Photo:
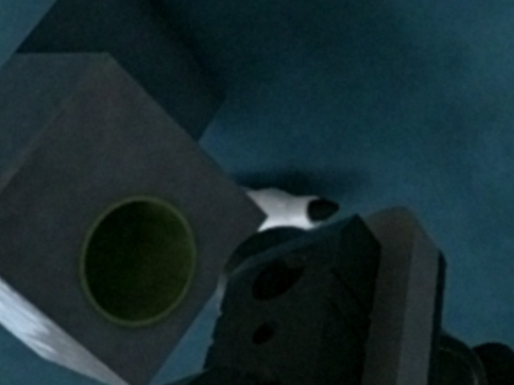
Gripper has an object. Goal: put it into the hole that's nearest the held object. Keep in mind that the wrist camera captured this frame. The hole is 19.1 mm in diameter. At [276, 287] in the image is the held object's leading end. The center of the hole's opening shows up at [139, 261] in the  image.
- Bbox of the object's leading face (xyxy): [215, 224, 334, 348]
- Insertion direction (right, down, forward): [-0.62, -0.07, 0.78]
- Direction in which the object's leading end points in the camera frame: [-0.45, -0.25, 0.86]
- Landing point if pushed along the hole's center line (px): [131, 252]
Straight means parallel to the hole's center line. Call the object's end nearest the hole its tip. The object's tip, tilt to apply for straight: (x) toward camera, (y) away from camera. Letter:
x
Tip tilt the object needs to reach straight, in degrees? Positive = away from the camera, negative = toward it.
-8°
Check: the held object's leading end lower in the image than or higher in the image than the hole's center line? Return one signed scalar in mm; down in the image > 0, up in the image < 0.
-0.9
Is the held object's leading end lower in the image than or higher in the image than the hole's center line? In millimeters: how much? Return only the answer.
0.9 mm higher
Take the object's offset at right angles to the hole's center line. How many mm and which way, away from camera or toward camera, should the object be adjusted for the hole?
1.8 mm away from the camera.
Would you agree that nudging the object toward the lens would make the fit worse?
Yes
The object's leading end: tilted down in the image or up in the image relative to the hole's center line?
Up
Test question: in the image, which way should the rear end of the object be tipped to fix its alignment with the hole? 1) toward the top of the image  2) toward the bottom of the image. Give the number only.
1
